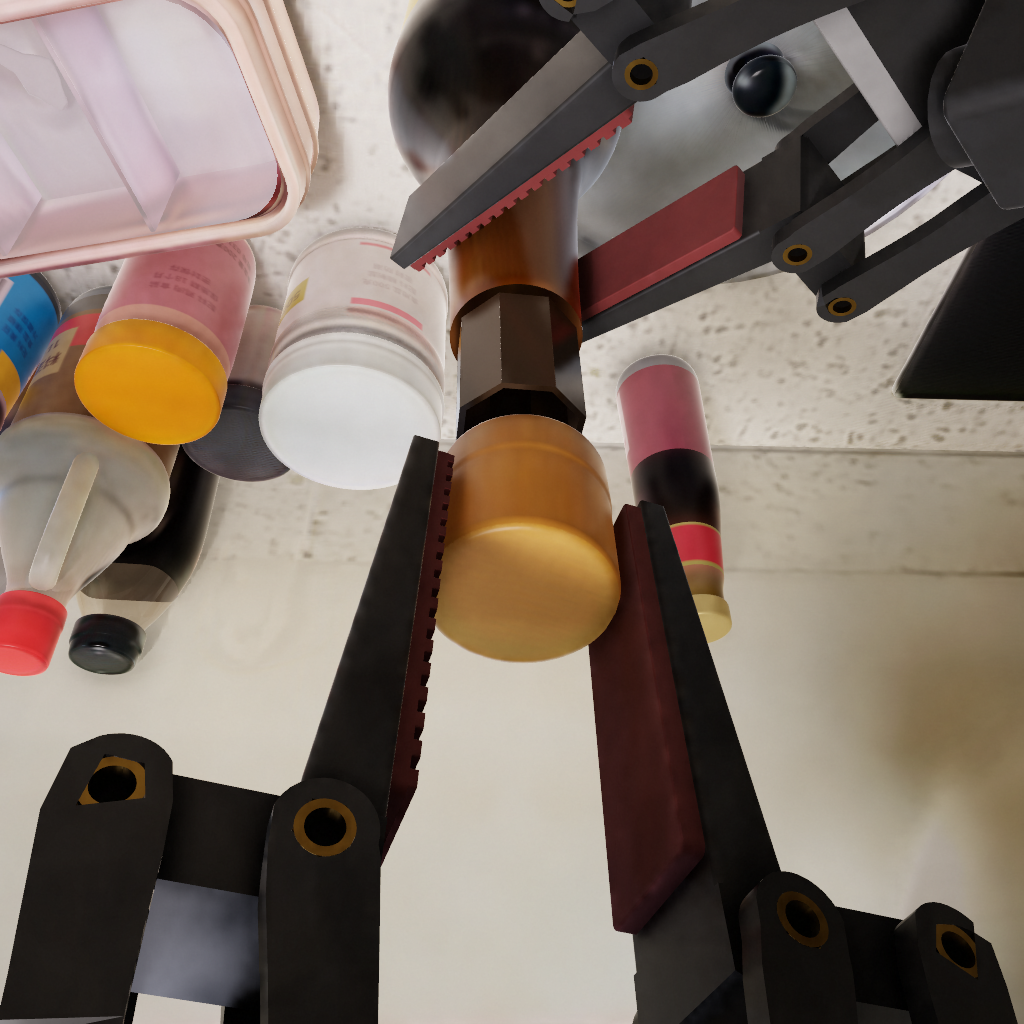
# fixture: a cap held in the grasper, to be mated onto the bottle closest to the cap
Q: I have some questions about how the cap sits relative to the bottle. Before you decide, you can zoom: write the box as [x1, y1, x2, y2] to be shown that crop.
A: [260, 310, 690, 740]
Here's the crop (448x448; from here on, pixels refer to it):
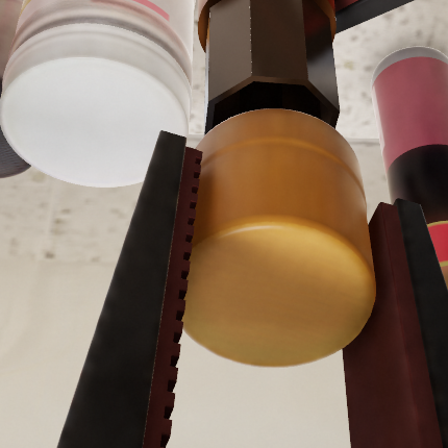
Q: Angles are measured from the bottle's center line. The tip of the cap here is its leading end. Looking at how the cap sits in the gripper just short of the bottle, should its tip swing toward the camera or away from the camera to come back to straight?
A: Its tip should swing 12.6° toward the camera.
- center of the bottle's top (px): (270, 126)
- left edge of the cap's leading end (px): (186, 182)
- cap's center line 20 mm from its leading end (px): (272, 251)
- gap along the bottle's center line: 16.2 mm
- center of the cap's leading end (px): (273, 181)
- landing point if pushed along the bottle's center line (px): (271, 119)
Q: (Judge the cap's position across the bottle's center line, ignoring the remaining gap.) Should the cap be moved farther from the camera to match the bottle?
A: Yes
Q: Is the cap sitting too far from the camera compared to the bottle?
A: No
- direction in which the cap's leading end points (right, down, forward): [0.02, -0.63, 0.78]
